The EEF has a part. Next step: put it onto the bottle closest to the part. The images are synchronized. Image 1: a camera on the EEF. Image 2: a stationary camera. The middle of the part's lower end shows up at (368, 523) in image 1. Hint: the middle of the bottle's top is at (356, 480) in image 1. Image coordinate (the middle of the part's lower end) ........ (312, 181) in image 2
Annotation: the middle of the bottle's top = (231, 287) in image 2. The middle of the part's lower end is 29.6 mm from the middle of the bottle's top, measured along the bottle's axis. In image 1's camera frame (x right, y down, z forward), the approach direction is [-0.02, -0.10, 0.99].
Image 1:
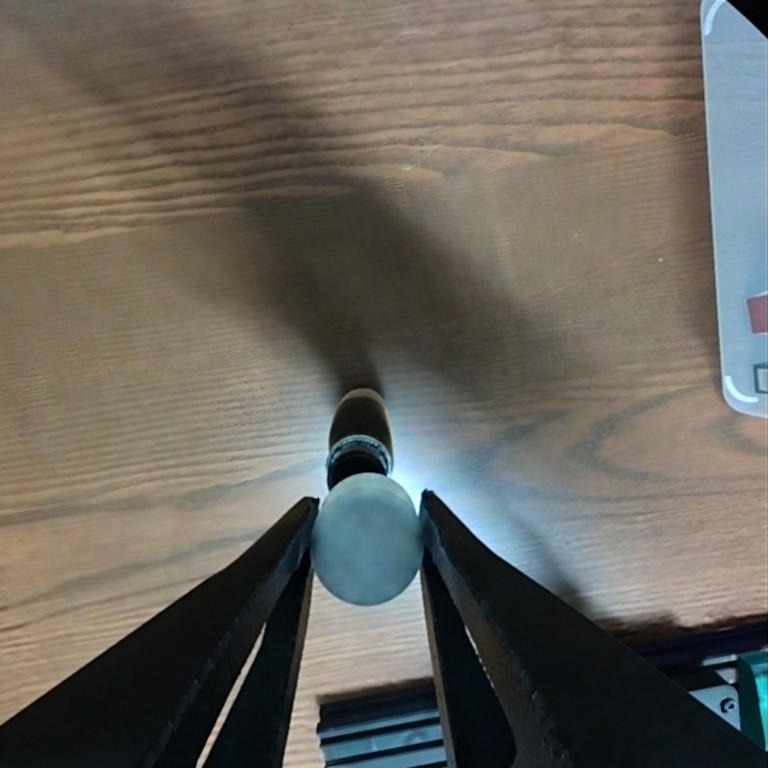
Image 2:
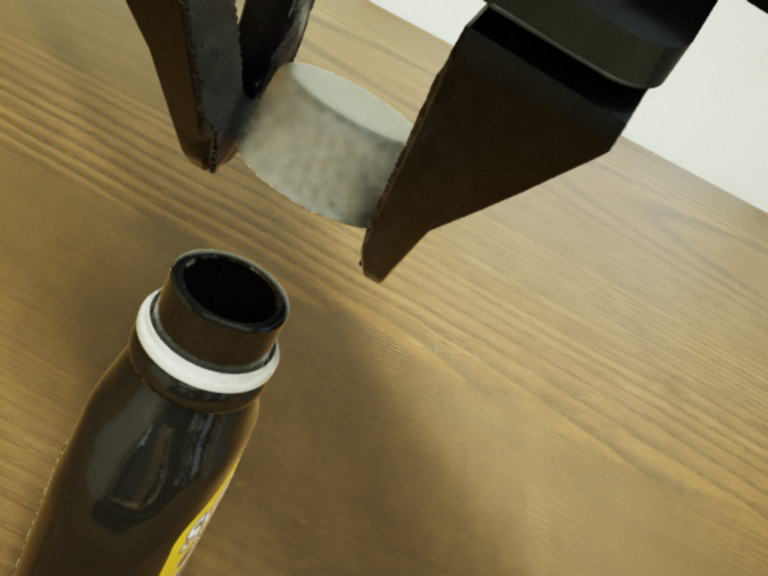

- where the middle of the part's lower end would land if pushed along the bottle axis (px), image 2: (253, 303)
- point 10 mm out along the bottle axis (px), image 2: (249, 248)
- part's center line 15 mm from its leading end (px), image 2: (352, 108)
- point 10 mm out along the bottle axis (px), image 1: (355, 492)

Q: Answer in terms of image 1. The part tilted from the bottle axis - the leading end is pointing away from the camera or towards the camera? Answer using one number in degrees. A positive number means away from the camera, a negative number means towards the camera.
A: 11

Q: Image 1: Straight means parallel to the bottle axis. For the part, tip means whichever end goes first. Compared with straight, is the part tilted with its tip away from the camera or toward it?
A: It's tilted with its tip away from the camera.
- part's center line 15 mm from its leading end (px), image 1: (367, 546)

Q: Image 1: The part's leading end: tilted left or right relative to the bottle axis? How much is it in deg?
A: 0 degrees
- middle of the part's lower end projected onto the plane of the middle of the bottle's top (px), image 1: (370, 481)
